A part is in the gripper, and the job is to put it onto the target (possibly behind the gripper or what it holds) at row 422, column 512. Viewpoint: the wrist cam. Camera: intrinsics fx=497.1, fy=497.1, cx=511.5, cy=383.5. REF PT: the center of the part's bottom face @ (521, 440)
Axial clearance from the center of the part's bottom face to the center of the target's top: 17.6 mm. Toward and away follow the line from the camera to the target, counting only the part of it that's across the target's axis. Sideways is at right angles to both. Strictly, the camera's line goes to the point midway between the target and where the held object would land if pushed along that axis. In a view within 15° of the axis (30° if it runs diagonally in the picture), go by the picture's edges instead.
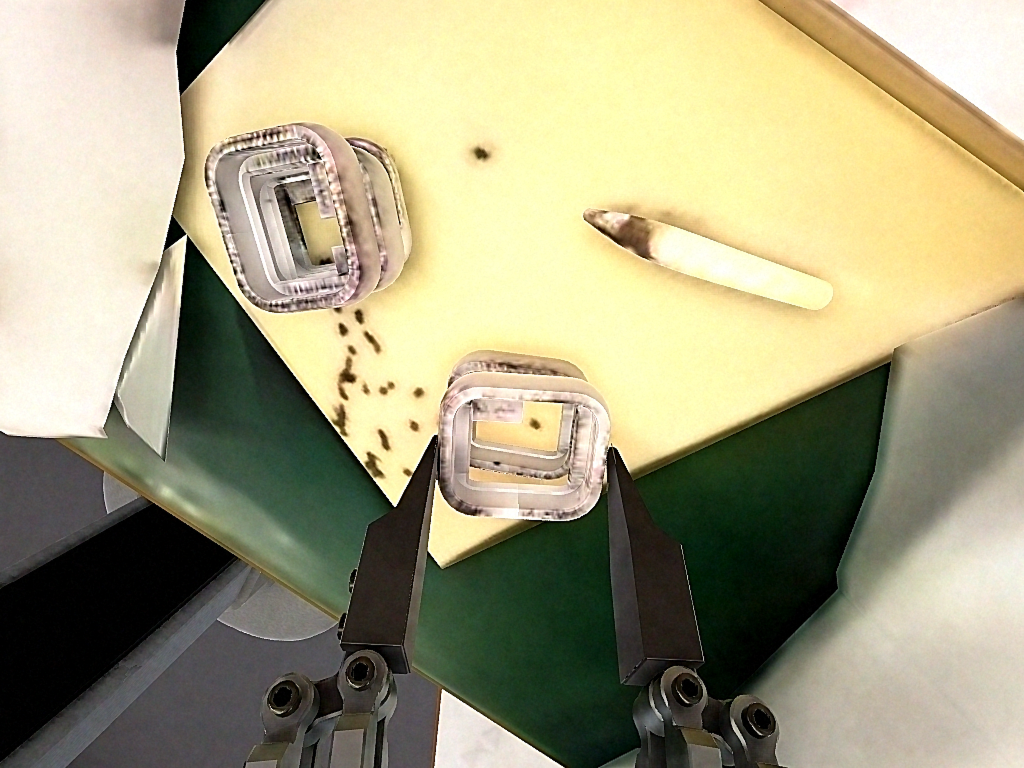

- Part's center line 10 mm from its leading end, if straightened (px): (515, 455)
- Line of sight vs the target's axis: 27°
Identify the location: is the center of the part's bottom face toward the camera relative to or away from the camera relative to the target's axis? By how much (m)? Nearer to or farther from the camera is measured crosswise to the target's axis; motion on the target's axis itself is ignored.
0.005 m toward
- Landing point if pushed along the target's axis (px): (531, 417)
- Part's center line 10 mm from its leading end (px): (523, 454)
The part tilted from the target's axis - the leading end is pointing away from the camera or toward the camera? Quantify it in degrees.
7° away
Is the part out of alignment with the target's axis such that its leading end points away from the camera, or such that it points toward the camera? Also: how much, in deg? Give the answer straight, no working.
7° away
